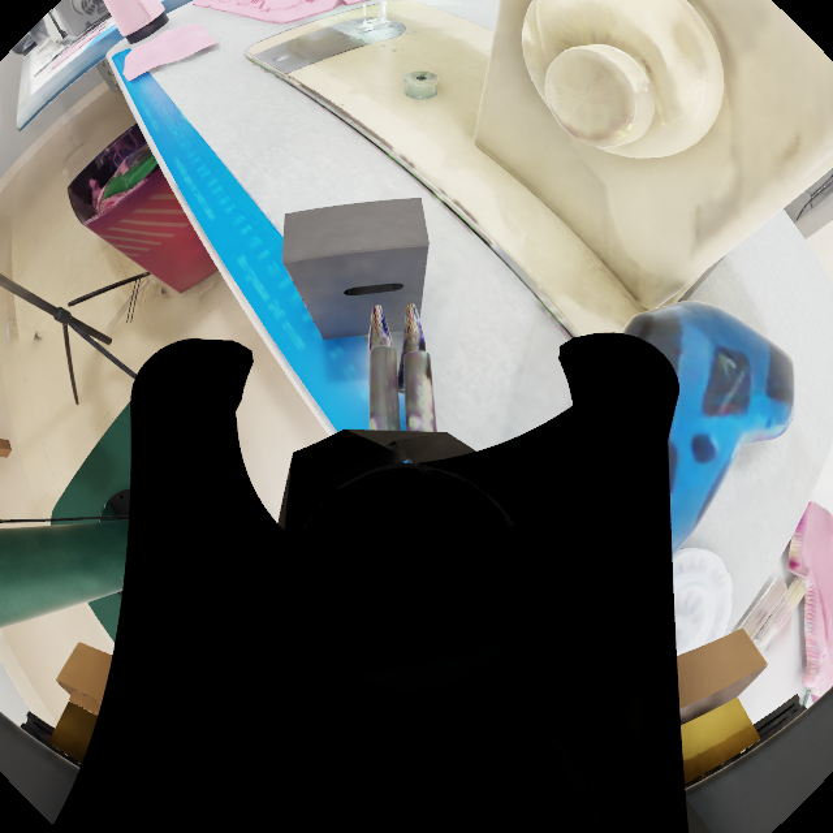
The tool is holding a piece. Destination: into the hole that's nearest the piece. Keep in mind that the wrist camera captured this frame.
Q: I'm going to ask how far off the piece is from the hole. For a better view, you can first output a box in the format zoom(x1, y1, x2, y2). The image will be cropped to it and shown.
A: zoom(280, 180, 510, 410)
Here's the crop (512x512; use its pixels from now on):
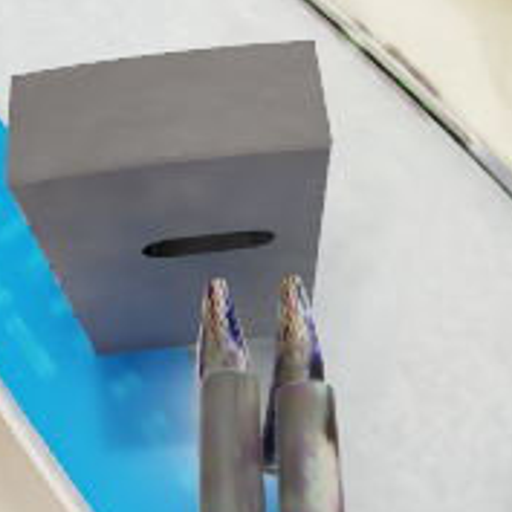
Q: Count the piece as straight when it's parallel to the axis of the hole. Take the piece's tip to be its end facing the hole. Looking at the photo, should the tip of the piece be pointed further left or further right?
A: It should be pointed further left.
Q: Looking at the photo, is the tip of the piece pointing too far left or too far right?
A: It's pointing too far right.
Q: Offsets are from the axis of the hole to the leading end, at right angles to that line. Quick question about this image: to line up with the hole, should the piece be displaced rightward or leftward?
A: It should be displaced leftward.
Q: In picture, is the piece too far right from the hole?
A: Yes
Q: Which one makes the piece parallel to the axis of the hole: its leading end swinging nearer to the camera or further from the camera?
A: nearer
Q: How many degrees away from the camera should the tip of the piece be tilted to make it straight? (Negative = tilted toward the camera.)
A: -10°
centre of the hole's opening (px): [208, 244]
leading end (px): [253, 278]
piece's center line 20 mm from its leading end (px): [259, 409]
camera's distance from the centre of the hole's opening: 11.7 cm
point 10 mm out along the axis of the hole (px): [214, 309]
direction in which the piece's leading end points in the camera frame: [-0.06, -0.94, 0.33]
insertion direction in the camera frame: [-0.12, -0.98, 0.16]
